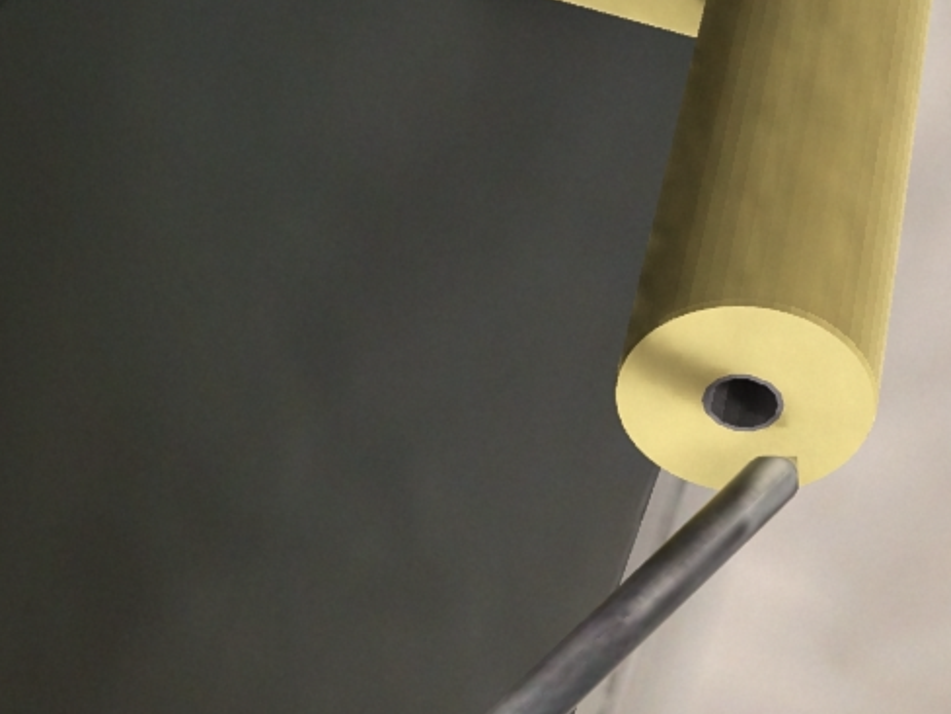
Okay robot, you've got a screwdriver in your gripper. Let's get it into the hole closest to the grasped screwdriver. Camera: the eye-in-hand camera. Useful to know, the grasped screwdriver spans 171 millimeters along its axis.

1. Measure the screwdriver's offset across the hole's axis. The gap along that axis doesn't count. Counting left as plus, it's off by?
-4.2 mm
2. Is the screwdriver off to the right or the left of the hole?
It's off to the right.
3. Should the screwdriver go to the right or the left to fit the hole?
It should go to the left.
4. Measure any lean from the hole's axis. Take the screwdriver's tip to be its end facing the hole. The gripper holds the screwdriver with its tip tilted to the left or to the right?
The tip is tilted to the right.
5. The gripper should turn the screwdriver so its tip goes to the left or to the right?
So the tip goes to the left.
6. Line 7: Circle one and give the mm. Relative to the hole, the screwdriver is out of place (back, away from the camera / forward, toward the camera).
Back, away from the camera, 2.2 mm
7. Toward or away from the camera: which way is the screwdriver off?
Away from the camera
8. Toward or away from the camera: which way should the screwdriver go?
Toward the camera
